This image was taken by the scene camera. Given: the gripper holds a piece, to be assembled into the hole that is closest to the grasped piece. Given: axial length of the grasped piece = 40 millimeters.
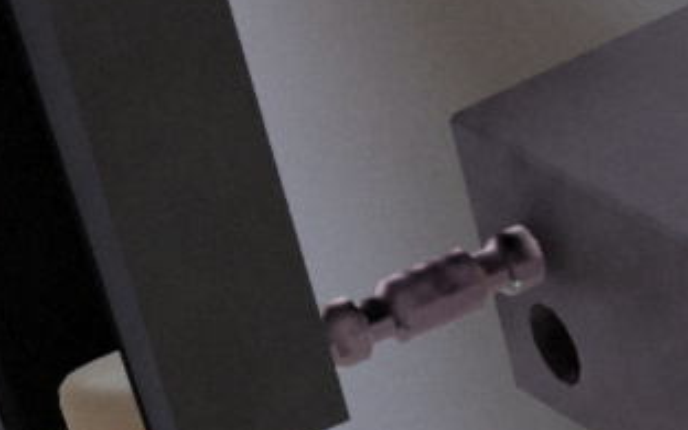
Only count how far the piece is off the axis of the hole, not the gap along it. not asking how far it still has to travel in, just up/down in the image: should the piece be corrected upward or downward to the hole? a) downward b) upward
a
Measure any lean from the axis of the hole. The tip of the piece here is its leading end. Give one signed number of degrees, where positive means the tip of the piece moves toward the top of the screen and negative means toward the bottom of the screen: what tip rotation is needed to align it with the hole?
2
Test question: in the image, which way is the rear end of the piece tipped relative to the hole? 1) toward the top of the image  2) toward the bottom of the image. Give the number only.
1
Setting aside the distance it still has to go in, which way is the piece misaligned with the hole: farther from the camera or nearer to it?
Nearer
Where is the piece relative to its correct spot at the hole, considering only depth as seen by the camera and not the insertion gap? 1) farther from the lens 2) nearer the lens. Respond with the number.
2
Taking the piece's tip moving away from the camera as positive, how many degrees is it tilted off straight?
4°
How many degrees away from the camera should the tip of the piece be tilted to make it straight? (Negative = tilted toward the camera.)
-4°
